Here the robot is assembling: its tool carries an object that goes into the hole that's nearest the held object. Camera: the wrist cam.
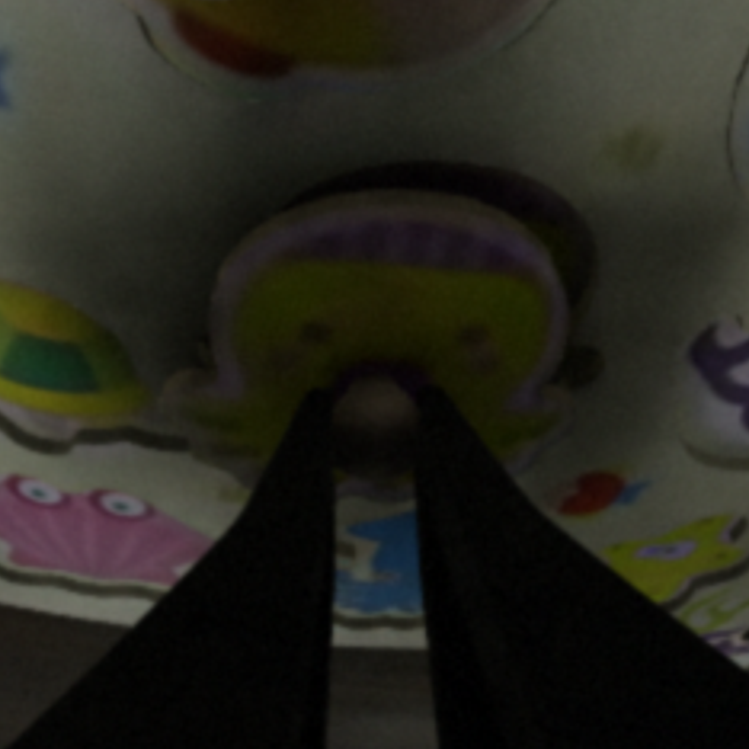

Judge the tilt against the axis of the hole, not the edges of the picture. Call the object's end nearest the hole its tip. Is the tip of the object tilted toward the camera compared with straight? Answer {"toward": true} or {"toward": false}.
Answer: {"toward": false}

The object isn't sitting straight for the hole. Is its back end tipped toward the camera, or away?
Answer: Toward

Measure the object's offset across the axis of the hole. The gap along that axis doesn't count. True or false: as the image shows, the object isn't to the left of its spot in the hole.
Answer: False

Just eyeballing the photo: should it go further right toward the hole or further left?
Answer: It should go further right.
